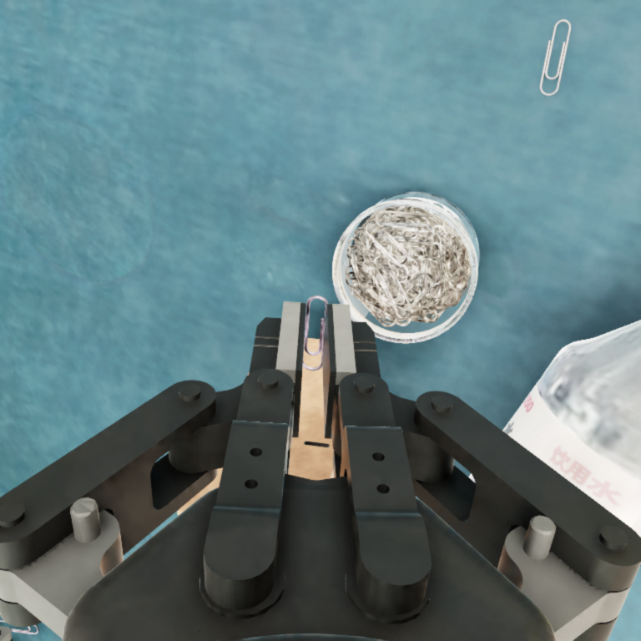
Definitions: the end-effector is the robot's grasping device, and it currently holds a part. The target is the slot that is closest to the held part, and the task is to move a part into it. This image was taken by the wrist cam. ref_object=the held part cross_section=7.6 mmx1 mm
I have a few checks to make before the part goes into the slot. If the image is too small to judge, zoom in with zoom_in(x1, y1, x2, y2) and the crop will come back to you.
zoom_in(180, 240, 420, 480)
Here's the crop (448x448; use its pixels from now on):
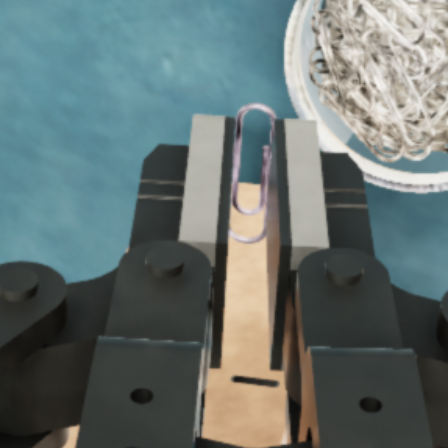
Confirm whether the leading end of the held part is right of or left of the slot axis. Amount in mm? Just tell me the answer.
0.2 mm left
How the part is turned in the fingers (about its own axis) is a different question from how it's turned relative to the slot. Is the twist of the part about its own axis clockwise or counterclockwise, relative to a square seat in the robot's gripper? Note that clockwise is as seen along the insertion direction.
clockwise
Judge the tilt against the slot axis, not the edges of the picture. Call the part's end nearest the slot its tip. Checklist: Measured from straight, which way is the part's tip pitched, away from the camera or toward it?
The tip is pitched 4.8° away from the camera.
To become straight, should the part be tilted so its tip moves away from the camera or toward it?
It should be tilted so its tip moves toward the camera.
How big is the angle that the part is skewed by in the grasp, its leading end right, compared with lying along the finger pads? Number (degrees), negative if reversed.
0.0
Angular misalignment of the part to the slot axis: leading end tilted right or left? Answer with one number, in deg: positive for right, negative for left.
-5.6
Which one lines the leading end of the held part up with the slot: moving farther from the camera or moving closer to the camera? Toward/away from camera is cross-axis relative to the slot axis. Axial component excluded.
farther
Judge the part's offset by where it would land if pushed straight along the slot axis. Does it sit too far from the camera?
No.
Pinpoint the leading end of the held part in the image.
(245, 242)
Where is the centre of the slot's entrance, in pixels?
(255, 381)
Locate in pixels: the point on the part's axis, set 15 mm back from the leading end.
(250, 173)
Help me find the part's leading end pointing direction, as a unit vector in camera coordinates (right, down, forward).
[-0.06, 0.79, 0.61]
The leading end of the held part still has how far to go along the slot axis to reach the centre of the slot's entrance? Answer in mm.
34.4 mm
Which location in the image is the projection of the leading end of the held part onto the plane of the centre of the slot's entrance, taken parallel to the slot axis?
(254, 393)
